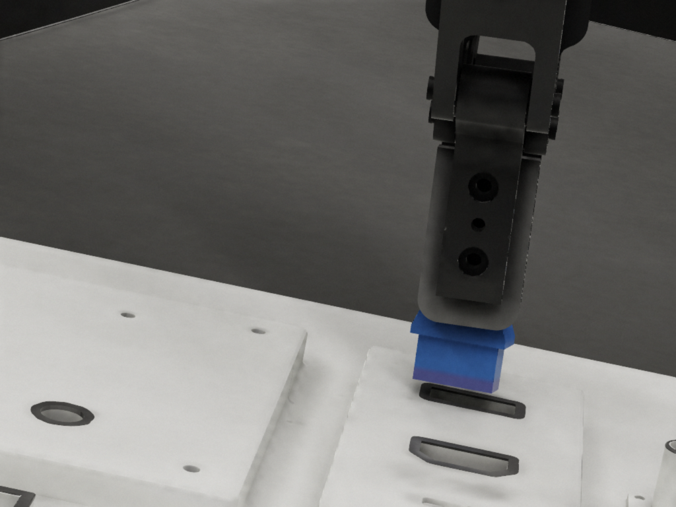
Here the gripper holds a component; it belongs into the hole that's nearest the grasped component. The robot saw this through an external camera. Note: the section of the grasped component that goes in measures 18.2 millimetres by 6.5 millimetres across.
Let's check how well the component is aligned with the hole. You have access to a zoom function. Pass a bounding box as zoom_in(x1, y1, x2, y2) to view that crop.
zoom_in(360, 257, 610, 507)
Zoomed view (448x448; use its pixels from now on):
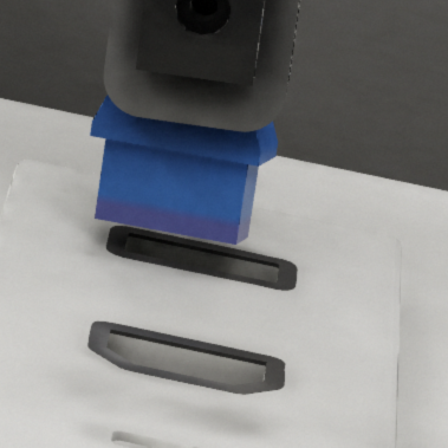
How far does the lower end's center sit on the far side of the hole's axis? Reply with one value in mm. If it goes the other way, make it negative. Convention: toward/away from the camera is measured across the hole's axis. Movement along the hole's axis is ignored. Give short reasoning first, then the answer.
Lower end at (171, 228), hole at (202, 257)
Gap along the axis ≈ 3.9 mm
Pushed straight in, it lands at (165, 257)
Its miss has a component of 7.6 px to the near side
Scale that way ≈ 2.64 px/mm
Offset = 7.6 / 2.64 = 2.9 mm
Answer: -2.9
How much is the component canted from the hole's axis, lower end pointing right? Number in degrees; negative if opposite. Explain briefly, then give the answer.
Lower end at (171, 228)
10 mm back along its center line: (182, 148)
If it were straight, that would be at (187, 152)
The difference has a component of 5.0 px left
At about 8.18 px/mm, that's 5.0 / 8.18 = 0.6 mm
Its top leans asin(0.6 / 10) = 3° that way, so its lower end points right
Answer: 3
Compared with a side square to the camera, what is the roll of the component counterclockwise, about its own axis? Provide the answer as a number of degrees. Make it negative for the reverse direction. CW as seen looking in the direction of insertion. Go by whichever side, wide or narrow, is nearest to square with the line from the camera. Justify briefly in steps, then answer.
Across its lower end, its midline runs from (100, 214) to (242, 241)
Square to the camera, that would run from (98, 217) to (244, 238)
So it's rolled about 12° clockwise
Answer: -12
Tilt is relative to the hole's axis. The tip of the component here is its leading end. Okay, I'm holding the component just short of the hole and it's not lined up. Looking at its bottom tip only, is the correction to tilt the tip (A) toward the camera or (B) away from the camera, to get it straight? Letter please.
B
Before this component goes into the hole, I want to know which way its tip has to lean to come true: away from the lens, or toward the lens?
Away from the lens
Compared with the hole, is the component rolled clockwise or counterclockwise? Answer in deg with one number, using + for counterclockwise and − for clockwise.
-11
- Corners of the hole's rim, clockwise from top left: (127, 232), (280, 263), (277, 283), (123, 251)
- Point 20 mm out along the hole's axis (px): (234, 106)
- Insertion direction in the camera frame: [-0.18, 0.94, 0.28]
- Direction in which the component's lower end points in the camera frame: [-0.13, 0.98, 0.13]
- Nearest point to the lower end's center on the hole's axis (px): (208, 228)
